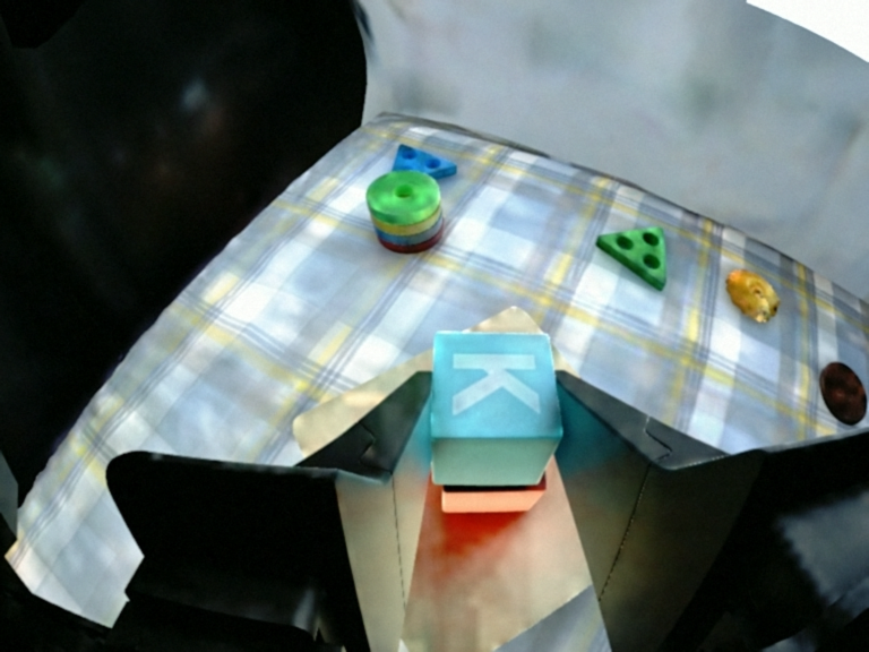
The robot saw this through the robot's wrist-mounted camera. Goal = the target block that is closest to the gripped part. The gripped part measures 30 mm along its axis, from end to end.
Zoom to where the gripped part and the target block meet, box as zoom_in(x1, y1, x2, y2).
zoom_in(390, 340, 600, 550)
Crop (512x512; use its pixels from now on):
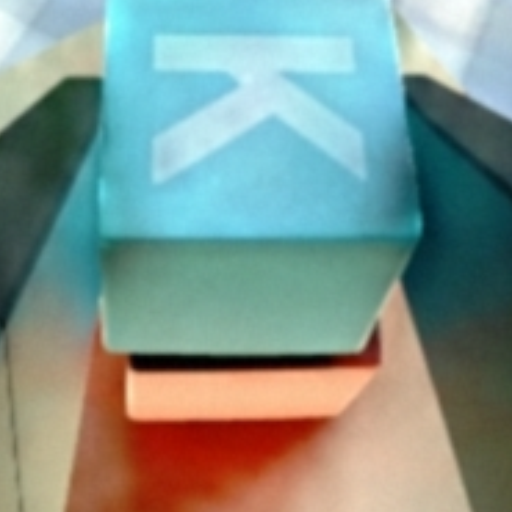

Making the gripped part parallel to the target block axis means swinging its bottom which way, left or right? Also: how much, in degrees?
1° left

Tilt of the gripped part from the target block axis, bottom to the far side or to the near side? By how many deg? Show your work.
If it were straight, the gripped part would be seen about 21° from end-on
It's seen about 26° from end-on
Its top leans 26 - 21 = 5° to the far side, so its bottom points to the near side
Final answer: 5° to the near side

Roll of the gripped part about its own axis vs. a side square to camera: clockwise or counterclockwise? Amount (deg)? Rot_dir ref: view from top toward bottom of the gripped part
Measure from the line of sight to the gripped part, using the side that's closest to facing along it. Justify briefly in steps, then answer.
Across its bottom, its midline runs from (107, 238) to (352, 240)
Square to the camera, that would run from (110, 218) to (352, 260)
So it's rolled about 10° counterclockwise
Final answer: 10° counterclockwise

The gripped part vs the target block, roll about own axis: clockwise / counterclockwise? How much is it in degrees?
1° clockwise

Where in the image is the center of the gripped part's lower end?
(231, 240)

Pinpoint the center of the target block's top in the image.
(253, 252)

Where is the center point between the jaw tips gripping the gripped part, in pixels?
(226, 123)

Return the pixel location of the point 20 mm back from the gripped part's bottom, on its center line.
(246, 155)

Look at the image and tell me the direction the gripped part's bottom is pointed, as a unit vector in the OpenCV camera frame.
[0.02, 0.65, 0.76]

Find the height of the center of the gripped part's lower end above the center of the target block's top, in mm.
1.5

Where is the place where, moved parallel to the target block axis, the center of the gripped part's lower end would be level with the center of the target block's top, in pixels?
(230, 244)

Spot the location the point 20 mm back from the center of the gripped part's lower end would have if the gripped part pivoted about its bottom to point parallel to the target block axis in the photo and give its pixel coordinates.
(247, 173)

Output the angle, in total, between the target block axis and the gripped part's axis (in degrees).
6
